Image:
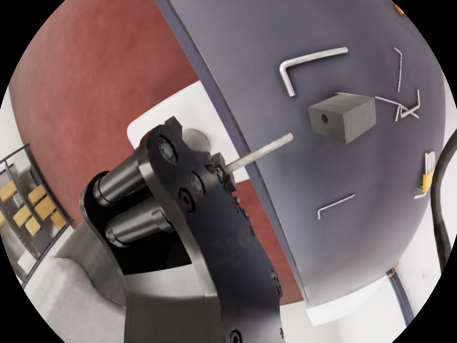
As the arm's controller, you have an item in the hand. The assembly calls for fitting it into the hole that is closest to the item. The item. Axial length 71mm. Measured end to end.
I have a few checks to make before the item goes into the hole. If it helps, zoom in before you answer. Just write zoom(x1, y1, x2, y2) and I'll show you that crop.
zoom(220, 70, 350, 200)
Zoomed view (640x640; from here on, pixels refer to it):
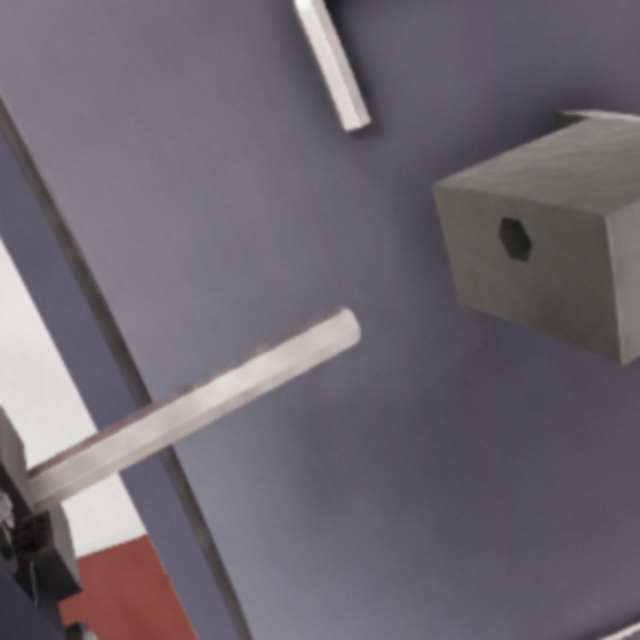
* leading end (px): (350, 321)
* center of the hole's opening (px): (514, 239)
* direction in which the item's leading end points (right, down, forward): [0.88, -0.47, -0.08]
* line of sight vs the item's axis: 69°
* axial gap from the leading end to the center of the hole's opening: 3.32 cm
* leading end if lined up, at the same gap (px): (338, 327)
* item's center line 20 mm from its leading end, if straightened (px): (215, 390)
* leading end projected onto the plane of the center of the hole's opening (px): (530, 231)
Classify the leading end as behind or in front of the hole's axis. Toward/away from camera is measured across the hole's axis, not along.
in front
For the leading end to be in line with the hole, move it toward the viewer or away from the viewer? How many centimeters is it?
0.41 cm away
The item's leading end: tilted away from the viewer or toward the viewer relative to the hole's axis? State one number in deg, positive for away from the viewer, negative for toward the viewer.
-5
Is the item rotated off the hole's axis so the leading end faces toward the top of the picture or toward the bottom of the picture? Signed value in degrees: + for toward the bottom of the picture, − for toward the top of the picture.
-1
